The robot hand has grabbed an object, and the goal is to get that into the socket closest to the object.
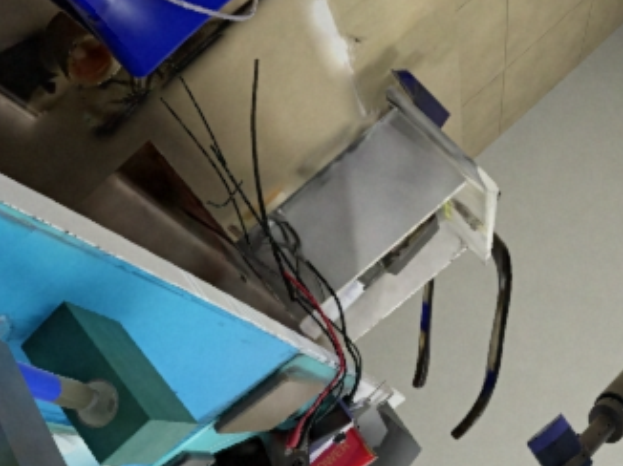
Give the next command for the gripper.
Swing the object's tail end 4° down in the image and 5° farther from the camera, pivoting on its leading end. Shift the object 2.0 mm closer to the camera. Then push it straight in.
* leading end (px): (88, 399)
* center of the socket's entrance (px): (96, 403)
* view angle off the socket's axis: 31°
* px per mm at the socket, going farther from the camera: 2.6
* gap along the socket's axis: 1.8 mm
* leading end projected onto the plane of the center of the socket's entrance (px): (91, 399)
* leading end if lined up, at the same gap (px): (93, 402)
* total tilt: 6°
